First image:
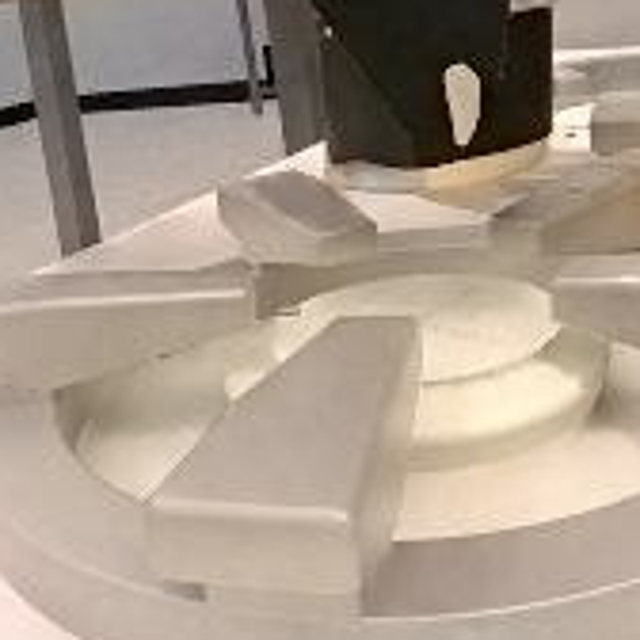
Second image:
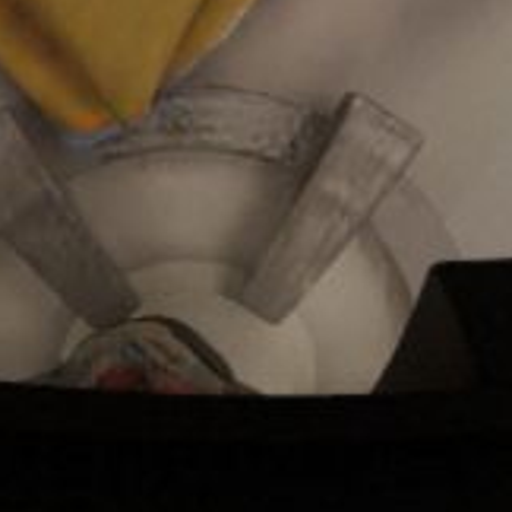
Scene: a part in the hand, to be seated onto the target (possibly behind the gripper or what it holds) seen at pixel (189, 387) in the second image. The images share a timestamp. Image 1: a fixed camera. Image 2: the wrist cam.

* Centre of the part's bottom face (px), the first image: (437, 172)
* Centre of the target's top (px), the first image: (414, 320)
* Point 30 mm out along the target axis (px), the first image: (393, 108)
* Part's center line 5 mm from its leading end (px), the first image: (432, 138)
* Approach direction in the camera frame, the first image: [0.16, 0.97, 0.20]
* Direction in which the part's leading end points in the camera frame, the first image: [0.18, 0.97, 0.17]
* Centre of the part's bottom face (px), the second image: (150, 393)
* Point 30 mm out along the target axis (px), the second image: (196, 443)
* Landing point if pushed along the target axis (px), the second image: (150, 362)
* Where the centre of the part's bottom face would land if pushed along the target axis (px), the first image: (447, 297)
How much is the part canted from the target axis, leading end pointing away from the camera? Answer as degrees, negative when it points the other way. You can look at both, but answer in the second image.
-1
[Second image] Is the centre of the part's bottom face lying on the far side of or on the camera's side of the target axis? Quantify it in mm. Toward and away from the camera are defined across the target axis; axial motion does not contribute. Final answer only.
6.4 mm to the camera's side
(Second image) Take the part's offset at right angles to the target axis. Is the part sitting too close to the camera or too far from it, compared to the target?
Too close
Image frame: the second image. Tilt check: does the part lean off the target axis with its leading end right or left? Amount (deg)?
1° right
